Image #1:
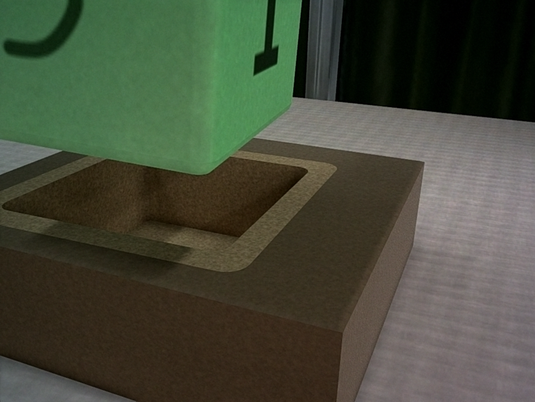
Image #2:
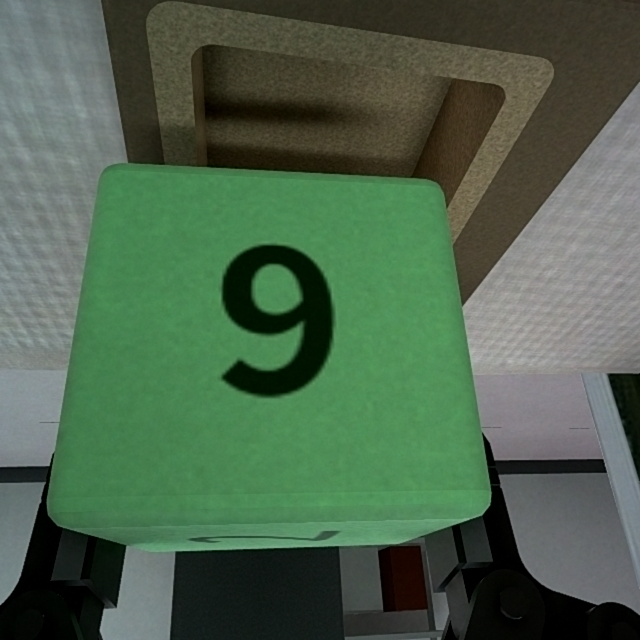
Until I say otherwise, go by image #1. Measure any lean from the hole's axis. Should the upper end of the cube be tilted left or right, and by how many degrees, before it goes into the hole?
Left, 3 degrees
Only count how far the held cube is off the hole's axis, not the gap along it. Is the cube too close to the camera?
Yes.
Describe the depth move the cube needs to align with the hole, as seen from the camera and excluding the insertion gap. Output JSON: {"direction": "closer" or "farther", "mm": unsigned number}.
{"direction": "farther", "mm": 15.1}
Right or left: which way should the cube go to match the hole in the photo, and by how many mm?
Right, 7.2 mm
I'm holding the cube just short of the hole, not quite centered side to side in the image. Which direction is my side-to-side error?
Leftward.
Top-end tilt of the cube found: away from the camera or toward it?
The top end is tilted 2° toward the camera.
